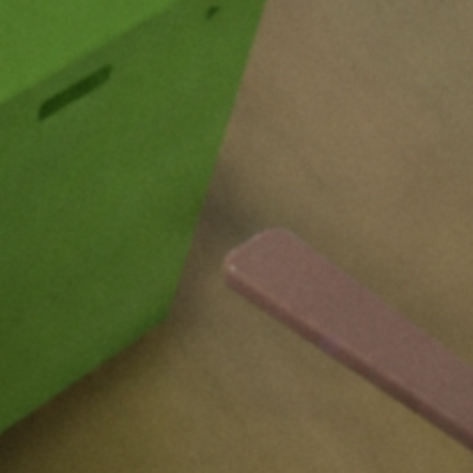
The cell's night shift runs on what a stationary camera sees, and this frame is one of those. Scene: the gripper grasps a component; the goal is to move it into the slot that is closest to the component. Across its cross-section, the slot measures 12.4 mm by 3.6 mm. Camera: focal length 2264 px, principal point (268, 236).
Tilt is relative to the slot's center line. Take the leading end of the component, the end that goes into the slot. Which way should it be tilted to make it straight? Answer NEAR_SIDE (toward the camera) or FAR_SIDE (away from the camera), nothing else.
NEAR_SIDE
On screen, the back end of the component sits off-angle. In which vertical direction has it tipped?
Up
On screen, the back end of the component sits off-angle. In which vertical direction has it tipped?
Up
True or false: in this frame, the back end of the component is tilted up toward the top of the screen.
True
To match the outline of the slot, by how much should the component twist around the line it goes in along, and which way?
Anticlockwise, 5.5°.
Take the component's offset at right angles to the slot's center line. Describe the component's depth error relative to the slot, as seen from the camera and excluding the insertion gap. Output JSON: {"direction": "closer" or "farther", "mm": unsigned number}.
{"direction": "farther", "mm": 3.3}
